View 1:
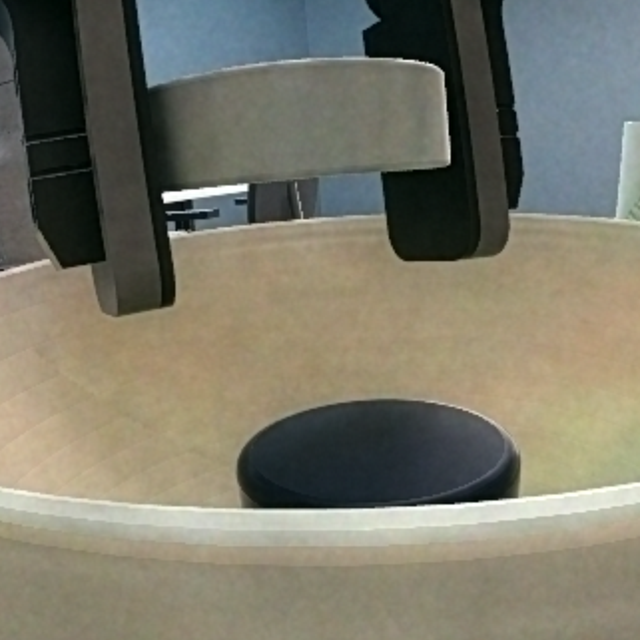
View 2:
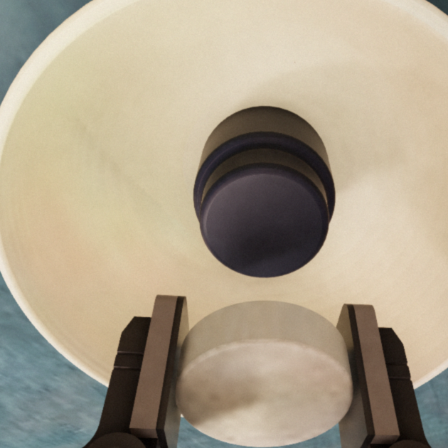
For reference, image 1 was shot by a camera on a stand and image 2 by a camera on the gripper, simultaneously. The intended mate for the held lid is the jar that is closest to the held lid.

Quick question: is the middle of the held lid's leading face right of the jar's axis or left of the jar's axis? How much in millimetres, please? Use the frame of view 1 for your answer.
left, 8.1 mm
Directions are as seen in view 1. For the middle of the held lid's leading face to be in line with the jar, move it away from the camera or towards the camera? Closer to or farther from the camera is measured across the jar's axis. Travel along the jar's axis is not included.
towards
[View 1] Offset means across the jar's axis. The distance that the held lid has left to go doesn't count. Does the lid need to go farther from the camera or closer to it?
Closer to the camera, by 14.5 mm.
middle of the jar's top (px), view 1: (377, 442)
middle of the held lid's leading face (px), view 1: (294, 176)
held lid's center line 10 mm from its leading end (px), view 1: (287, 100)
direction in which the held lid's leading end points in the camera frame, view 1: [0.09, 0.94, 0.32]
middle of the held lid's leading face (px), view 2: (264, 360)
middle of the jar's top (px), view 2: (264, 229)
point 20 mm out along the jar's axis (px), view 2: (264, 277)
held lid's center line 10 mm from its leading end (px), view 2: (264, 393)
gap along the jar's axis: 31.3 mm
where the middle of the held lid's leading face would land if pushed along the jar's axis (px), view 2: (264, 279)
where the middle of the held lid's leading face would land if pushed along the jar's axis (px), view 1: (312, 404)
